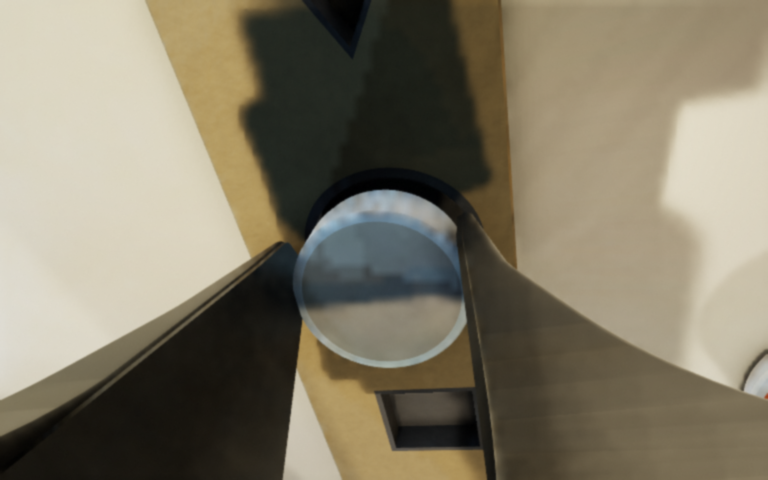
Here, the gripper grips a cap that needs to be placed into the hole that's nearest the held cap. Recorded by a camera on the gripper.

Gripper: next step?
Tilt the cap's rear end 3 degrees right and 11 degrees away from the camera, pivoting on its leading end. Move the cap 2.7 mm away from the camera. Then slide it straight in.
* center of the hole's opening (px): (393, 248)
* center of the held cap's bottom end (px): (388, 265)
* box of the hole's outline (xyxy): [314, 177, 475, 307]
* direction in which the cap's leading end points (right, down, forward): [0.13, -0.42, 0.90]
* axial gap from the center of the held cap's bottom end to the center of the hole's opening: 10.5 mm
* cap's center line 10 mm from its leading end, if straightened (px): (384, 292)
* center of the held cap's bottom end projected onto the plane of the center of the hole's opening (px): (392, 239)
